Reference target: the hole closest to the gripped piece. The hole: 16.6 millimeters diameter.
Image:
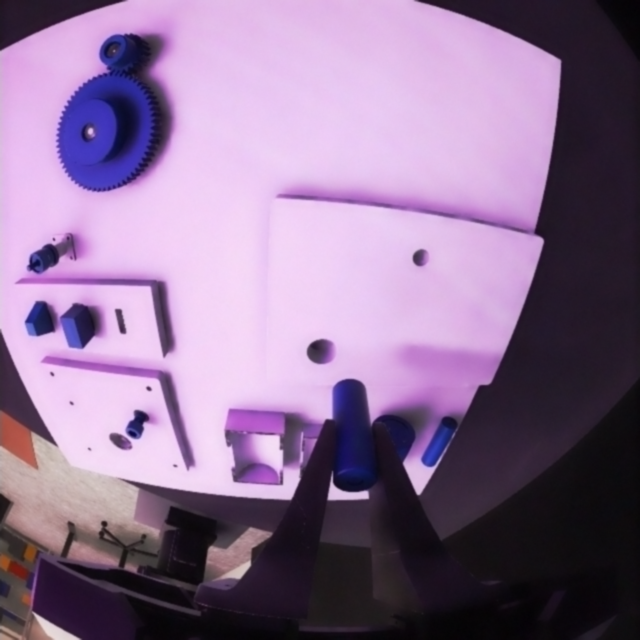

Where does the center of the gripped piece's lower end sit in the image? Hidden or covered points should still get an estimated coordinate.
[349, 391]
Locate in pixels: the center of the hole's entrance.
[322, 352]
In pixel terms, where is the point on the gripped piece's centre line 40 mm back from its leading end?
[354, 461]
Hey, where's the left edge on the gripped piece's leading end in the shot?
[332, 393]
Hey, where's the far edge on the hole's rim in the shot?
[324, 364]
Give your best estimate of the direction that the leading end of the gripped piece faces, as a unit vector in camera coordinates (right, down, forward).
[0.02, -0.47, 0.88]
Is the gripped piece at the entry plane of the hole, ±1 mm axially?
no
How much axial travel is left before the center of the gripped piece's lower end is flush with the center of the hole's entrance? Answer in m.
0.0374 m
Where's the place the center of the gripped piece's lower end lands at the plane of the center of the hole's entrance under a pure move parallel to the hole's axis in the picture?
[340, 345]
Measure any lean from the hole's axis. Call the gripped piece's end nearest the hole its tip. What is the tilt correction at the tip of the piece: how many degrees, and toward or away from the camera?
2° toward the camera
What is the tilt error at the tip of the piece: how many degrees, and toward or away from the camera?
2° away from the camera
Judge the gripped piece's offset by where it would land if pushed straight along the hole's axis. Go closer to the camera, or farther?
Farther.
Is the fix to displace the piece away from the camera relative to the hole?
Yes
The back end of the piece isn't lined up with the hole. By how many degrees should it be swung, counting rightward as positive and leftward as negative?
+4°
